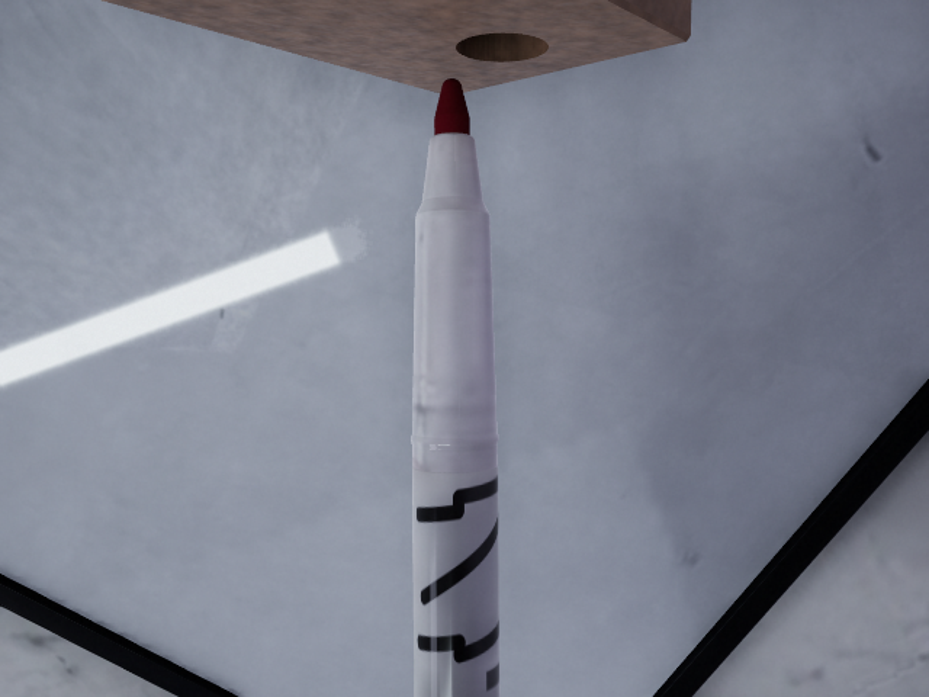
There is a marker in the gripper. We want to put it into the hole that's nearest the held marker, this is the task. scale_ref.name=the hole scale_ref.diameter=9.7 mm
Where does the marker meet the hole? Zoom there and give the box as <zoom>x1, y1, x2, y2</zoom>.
<zoom>250, 0, 690, 440</zoom>
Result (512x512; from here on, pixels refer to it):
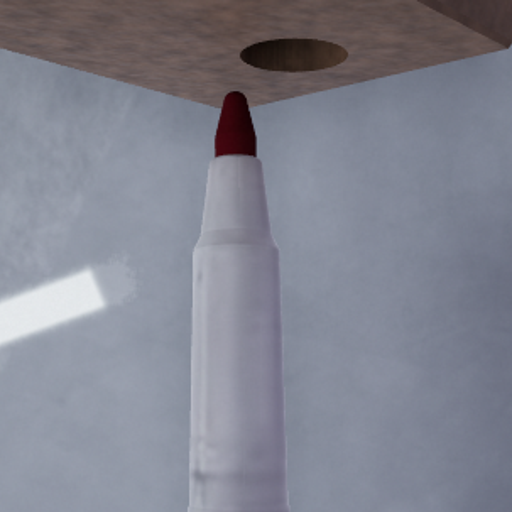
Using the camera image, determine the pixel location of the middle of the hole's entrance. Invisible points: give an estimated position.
(293, 56)
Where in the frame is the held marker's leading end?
(235, 92)
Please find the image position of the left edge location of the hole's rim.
(239, 56)
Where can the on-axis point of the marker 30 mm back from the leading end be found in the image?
(238, 418)
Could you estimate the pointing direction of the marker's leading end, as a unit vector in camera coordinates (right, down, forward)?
[-0.01, -1.00, -0.01]
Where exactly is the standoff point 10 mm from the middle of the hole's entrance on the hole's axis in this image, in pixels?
(292, 169)
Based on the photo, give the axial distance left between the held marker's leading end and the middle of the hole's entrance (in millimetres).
2.8 mm
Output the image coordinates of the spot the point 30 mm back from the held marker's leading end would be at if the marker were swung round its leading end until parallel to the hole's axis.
(233, 416)
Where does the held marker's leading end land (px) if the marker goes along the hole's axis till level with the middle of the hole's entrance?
(235, 61)
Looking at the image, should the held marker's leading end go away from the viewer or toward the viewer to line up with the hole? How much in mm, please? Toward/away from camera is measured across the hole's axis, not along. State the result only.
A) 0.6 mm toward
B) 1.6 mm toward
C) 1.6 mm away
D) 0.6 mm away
B
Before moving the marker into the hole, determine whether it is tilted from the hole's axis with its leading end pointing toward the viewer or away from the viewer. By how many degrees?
away, 3.7 degrees
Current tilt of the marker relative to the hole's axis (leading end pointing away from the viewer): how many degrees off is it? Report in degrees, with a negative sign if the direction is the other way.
3.7
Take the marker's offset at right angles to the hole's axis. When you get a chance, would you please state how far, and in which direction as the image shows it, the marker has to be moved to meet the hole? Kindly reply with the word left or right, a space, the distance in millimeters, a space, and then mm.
right 5.3 mm
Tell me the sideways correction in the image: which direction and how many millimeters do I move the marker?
Right, 5.3 mm
